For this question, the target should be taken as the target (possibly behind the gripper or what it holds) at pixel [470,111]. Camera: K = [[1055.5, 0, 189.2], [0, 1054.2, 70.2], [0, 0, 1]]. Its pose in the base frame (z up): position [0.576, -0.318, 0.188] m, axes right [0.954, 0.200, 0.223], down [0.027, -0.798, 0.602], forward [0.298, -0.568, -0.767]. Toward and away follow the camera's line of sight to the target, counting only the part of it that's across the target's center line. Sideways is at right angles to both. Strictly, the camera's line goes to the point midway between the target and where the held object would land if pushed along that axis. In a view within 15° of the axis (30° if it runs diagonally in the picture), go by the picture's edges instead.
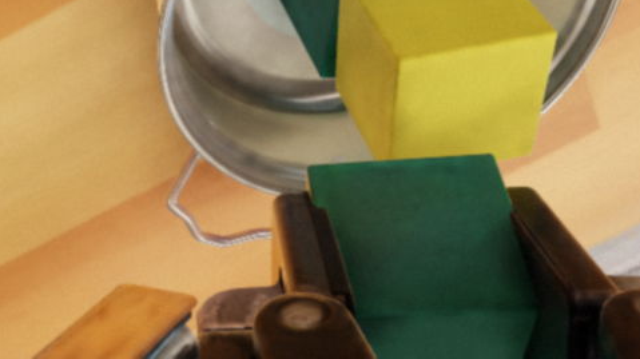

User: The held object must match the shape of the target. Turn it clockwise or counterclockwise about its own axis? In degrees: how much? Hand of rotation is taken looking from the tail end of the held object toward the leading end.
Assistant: 0°
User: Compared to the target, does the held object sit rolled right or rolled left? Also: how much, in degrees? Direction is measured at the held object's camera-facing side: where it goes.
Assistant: 0°
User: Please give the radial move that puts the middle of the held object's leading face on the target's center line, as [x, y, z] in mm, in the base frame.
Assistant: [19.8, 8.5, 0.0]
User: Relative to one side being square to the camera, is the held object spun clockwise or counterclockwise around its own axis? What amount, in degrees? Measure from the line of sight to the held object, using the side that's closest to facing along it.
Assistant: 13° clockwise
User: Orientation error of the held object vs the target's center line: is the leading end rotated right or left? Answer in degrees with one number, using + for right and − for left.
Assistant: 11
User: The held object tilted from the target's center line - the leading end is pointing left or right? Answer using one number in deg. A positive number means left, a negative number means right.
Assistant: -11
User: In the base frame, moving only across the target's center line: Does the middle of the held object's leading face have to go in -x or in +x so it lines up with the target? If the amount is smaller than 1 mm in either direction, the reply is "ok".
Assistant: +x
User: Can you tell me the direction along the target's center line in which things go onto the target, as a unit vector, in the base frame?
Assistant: [0.00, 0.00, -1.00]
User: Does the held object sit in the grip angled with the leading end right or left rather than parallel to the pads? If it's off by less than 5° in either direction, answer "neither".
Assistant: neither
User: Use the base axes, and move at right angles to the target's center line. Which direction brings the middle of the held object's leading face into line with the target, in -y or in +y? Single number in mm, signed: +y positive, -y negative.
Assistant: 8.5
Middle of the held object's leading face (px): (392, 219)
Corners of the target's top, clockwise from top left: (398, 61), (560, 31), (533, 156), (386, 186)
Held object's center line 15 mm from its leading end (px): (411, 293)
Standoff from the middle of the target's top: 17.9 mm
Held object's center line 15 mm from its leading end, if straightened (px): (429, 289)
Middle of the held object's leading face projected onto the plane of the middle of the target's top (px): (355, 147)
